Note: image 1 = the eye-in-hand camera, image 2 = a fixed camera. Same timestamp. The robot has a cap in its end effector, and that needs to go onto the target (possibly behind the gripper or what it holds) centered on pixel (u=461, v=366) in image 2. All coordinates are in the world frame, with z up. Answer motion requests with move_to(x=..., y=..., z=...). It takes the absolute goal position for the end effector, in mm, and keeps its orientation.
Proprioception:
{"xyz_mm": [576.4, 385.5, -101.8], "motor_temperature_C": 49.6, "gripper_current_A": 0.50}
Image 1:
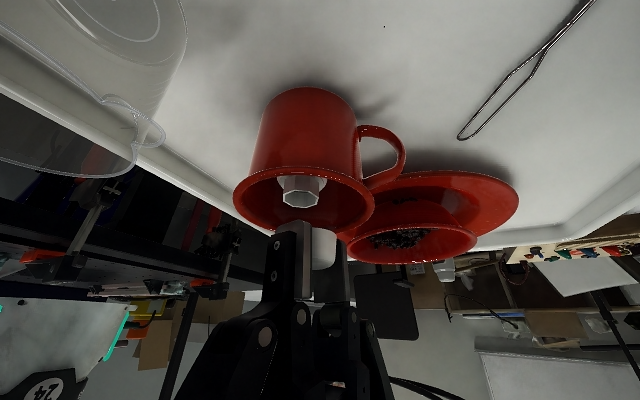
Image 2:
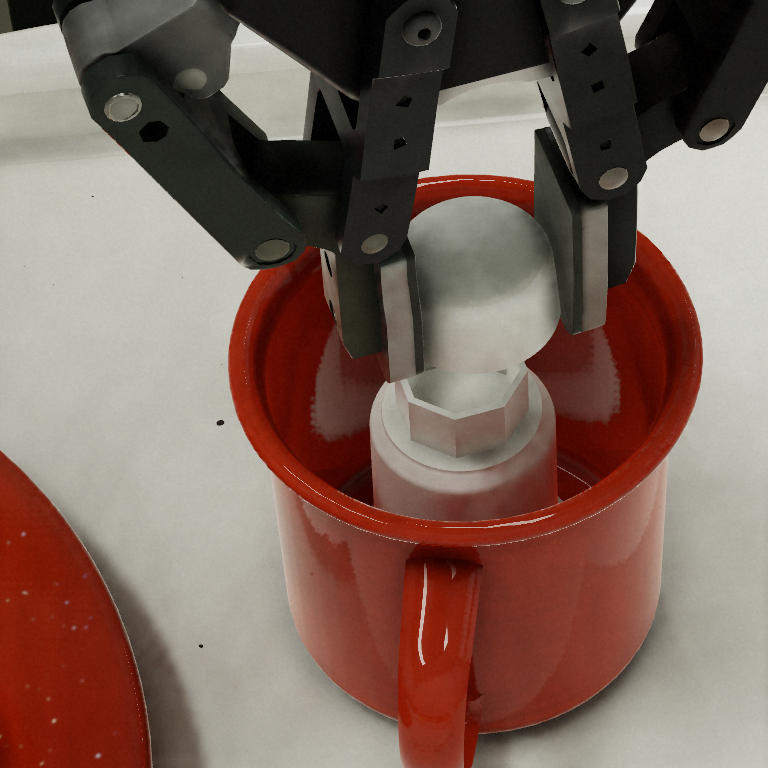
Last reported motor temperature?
49.6 C
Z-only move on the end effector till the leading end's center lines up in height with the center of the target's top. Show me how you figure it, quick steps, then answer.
Now at [576.4, 385.5, -101.8]
Move by [0.0, 0.0, -29.9]
x: 576.4 + 0.0 = 576.4
y: 385.5 + 0.0 = 385.5
z: -101.8 - 29.9 = -131.7
=> move_to(x=576.4, y=385.5, z=-131.7)
